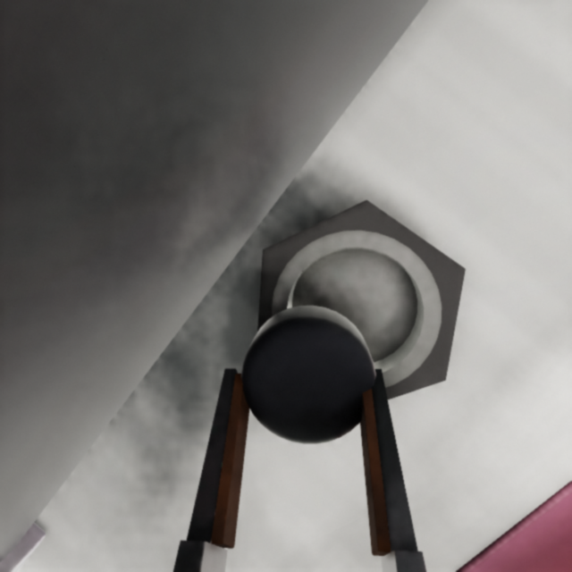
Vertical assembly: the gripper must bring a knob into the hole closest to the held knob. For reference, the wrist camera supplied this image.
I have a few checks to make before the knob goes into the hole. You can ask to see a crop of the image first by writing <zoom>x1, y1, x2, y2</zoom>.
<zoom>100, 150, 430, 480</zoom>
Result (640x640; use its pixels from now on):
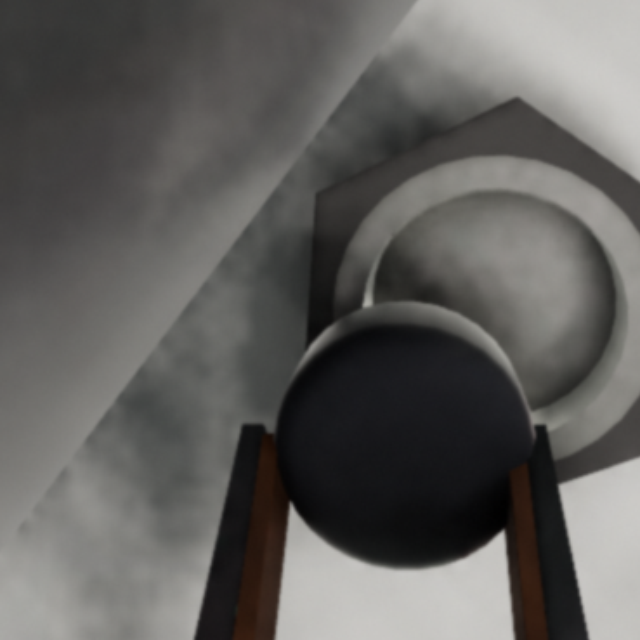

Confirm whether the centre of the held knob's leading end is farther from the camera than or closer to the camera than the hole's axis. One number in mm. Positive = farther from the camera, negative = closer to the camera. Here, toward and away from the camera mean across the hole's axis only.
19

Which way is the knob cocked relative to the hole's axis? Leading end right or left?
left
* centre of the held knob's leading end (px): (405, 411)
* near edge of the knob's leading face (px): (421, 300)
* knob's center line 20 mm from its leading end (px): (401, 461)
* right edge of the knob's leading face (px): (521, 429)
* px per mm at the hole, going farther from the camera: 5.1
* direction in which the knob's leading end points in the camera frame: [0.09, -0.19, 0.98]

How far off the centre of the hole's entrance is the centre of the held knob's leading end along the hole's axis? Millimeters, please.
Hard to tell when looking along the axis: roughly 2 to 17 mm. A look from the side would help.
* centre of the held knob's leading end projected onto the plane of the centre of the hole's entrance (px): (409, 397)
